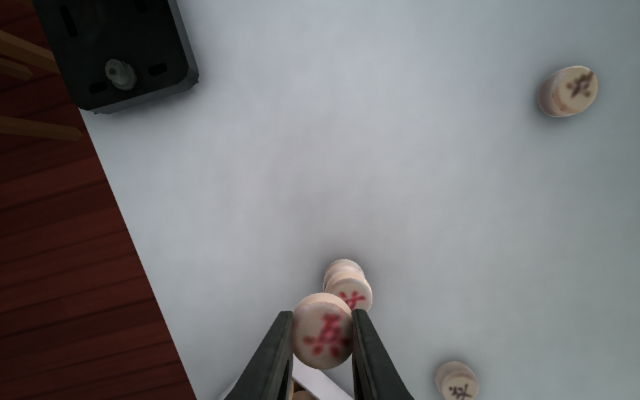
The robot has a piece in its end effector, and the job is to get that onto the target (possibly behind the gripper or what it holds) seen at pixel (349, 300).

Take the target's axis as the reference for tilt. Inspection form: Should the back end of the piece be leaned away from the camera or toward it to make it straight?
The back end should be leaned 10° away from the camera.

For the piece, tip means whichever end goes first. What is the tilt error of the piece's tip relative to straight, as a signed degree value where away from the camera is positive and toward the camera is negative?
+10°

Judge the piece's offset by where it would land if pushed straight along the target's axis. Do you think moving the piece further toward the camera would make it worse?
Yes

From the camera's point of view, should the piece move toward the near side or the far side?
Toward the far side.

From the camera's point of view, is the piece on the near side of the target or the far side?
The near side.

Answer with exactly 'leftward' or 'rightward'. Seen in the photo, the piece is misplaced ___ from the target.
leftward

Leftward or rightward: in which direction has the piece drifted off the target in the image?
Leftward
